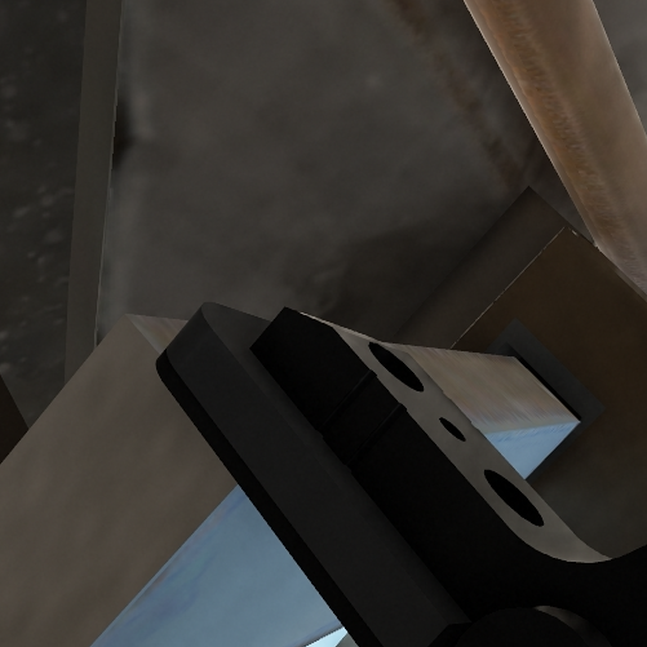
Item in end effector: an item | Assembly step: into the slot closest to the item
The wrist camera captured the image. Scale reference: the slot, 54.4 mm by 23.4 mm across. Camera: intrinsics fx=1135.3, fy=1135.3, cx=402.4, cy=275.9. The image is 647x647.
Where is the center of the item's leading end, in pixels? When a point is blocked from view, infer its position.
x=466, y=474

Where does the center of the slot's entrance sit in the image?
x=458, y=466

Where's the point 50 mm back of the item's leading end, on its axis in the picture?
x=383, y=494

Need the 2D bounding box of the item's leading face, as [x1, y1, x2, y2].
[359, 357, 580, 589]

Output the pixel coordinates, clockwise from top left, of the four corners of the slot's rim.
x=506, y=341, x=582, y=417, x=411, y=591, x=343, y=513

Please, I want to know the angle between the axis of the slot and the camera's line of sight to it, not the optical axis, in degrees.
17°

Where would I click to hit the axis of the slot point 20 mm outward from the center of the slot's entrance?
x=429, y=471

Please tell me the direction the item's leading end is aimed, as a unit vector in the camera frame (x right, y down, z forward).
[0.34, 0.09, 0.94]

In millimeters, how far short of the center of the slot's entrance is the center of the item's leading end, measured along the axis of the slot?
8.0 mm

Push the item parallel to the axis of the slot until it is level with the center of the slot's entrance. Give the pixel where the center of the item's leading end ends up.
x=477, y=471

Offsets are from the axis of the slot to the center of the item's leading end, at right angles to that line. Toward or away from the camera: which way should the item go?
Away from the camera

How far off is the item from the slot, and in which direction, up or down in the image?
1.9 mm down

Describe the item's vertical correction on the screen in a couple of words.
Move it up

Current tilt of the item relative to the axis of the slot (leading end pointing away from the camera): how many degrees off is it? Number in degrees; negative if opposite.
0

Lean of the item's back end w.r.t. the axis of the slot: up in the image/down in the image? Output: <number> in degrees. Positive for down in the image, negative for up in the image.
0

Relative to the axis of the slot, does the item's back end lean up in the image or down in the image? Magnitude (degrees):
0°

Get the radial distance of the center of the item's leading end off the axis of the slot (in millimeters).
4.4 mm
